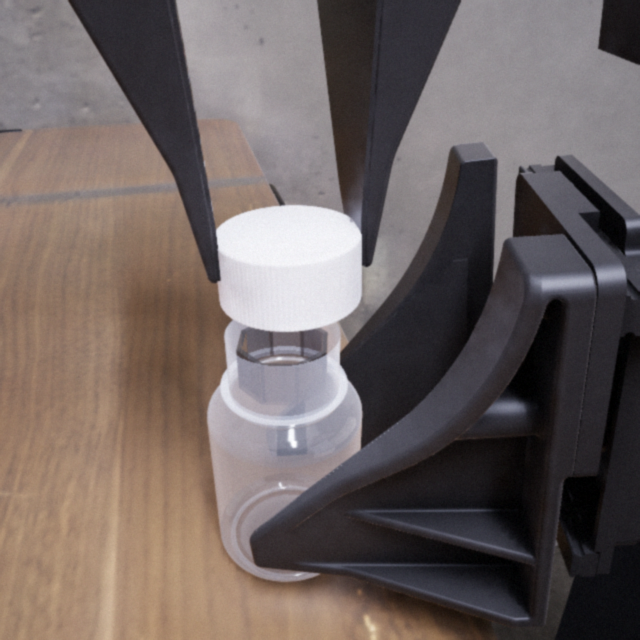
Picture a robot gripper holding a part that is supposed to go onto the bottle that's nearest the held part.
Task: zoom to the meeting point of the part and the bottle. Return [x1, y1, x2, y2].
[190, 190, 400, 400]
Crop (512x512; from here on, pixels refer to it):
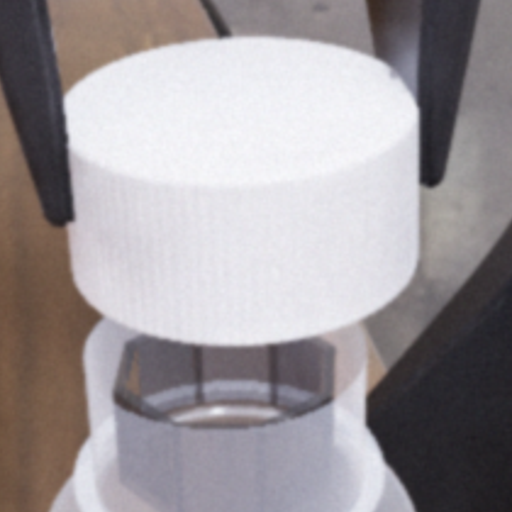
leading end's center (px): [245, 255]
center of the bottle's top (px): [225, 367]
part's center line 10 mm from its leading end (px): [241, 171]
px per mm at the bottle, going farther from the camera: 4.8
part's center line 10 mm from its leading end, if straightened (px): [243, 170]
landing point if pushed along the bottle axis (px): [249, 373]
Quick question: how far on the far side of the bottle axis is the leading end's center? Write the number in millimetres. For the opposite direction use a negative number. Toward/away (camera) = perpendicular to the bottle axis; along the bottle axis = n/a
-1.6
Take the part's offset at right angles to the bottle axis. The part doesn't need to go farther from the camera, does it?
Yes, it does.
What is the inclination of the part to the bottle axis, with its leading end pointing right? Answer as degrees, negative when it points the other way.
1
